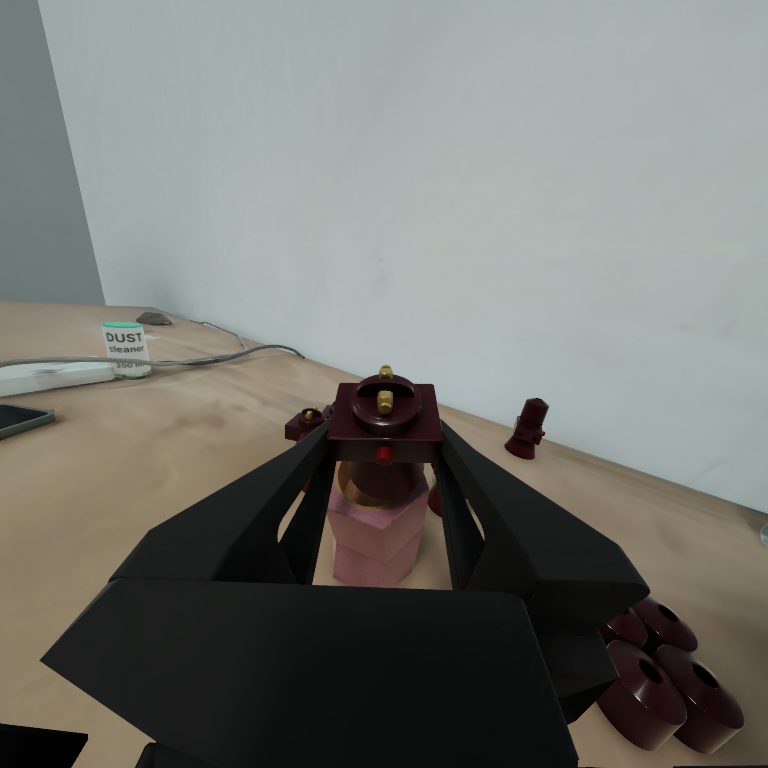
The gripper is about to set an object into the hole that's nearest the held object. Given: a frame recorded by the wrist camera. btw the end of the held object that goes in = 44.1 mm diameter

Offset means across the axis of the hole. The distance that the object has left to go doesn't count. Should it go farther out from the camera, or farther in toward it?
Farther out from the camera, 4 mm.

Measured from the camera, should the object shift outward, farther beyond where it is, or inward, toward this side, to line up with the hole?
Outward

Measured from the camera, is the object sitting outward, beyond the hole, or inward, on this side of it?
Inward

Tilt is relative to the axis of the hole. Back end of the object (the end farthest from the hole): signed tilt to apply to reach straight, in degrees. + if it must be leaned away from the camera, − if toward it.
8°

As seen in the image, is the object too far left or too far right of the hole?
Too far right

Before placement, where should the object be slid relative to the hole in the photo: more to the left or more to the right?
It should be slid more to the left.
